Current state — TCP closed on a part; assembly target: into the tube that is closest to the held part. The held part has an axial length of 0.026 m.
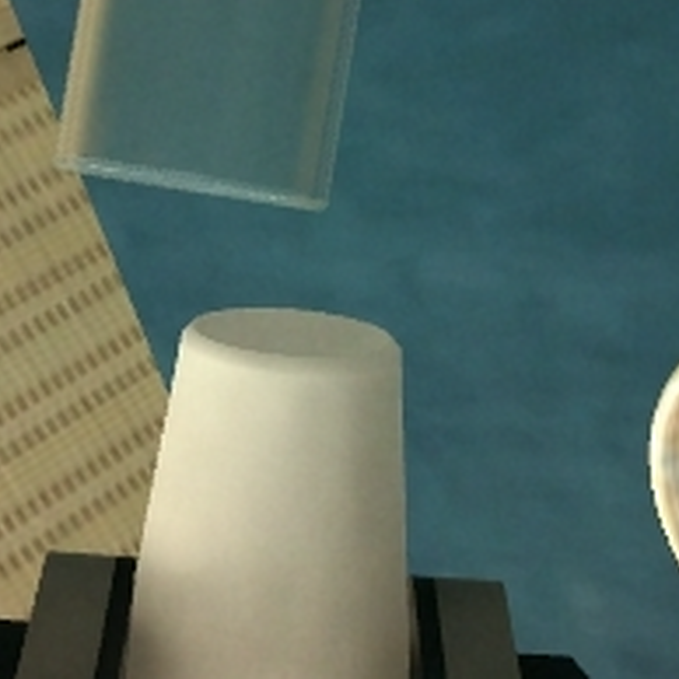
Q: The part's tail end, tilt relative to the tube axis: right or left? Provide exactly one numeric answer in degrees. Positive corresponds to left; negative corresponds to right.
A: -5
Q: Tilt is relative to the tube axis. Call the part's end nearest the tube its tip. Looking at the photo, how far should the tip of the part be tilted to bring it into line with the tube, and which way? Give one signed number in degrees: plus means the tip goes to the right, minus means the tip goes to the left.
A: 5°
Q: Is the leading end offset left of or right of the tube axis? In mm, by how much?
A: 9.0 mm right
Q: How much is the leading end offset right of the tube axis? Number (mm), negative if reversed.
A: 9.0
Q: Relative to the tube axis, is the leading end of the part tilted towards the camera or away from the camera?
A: Towards
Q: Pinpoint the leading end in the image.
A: x=292, y=331
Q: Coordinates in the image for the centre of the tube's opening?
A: x=189, y=190
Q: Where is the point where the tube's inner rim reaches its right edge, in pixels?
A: x=311, y=210
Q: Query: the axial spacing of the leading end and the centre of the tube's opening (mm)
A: 8.5
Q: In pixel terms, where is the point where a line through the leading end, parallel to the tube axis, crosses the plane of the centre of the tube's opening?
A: x=312, y=210
